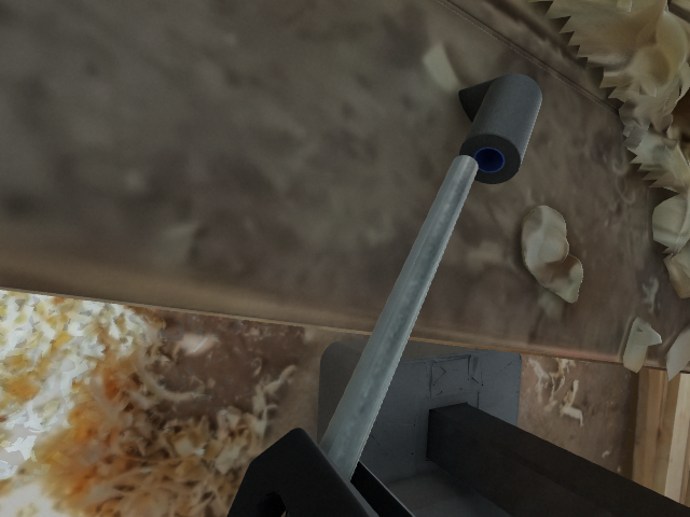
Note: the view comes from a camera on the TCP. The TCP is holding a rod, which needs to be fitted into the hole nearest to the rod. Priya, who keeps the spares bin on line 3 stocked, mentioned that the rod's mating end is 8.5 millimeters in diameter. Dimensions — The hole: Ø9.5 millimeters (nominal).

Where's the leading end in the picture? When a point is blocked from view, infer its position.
[465, 164]
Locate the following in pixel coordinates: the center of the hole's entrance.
[488, 160]
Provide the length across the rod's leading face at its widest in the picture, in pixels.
26 px
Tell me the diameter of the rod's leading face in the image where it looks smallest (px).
20 px
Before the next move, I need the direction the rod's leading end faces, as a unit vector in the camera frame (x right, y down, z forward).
[0.41, -0.72, 0.56]
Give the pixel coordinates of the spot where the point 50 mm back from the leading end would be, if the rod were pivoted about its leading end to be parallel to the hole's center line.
[415, 277]
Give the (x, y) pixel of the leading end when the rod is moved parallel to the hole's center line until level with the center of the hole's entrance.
[475, 142]
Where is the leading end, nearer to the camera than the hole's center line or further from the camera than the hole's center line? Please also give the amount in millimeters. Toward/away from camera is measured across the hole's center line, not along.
Nearer, 5.1 mm
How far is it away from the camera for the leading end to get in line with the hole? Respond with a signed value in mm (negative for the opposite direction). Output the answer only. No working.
+5.1
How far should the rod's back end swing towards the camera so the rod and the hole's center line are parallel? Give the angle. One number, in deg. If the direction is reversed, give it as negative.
+0.5
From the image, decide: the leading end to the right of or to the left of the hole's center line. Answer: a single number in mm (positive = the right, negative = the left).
-6.5
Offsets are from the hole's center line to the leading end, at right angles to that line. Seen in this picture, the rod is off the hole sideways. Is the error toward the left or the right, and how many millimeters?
Toward the left, 6.5 mm
